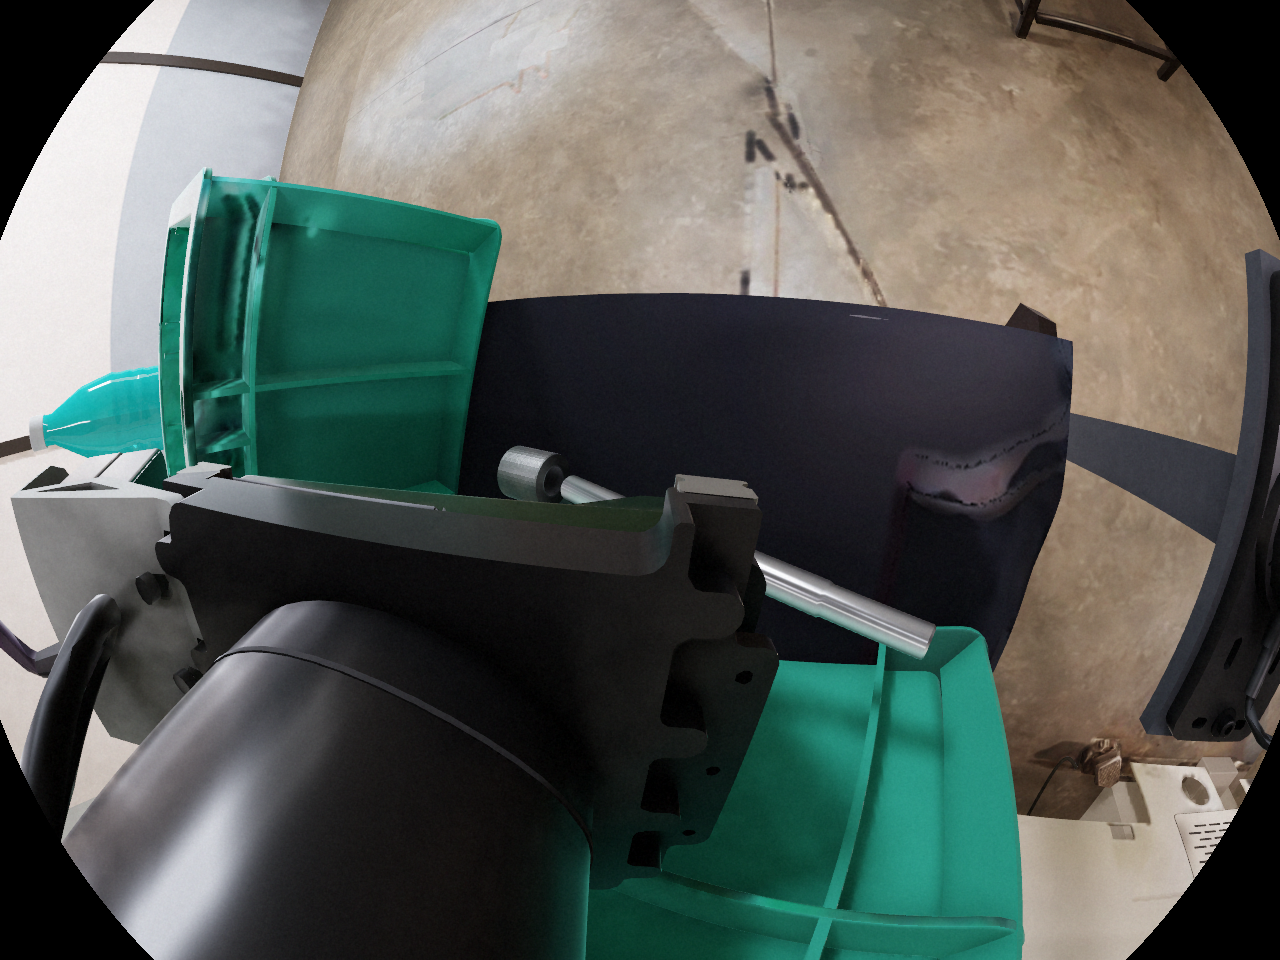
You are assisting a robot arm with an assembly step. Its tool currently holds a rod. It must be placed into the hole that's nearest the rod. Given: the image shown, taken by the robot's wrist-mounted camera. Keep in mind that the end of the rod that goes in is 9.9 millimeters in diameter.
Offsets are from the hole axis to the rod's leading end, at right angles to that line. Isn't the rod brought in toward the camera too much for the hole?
No
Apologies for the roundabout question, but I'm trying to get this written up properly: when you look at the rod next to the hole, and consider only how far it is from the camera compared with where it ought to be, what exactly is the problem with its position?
It's too far from the camera
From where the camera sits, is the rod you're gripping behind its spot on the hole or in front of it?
Behind
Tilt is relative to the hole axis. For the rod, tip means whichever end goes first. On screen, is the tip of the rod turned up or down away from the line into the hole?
up
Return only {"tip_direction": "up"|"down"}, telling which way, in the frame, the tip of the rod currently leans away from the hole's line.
{"tip_direction": "up"}
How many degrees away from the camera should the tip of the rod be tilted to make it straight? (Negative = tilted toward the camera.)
-12°
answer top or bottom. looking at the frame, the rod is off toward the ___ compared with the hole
bottom
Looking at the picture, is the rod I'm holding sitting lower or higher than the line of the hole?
lower
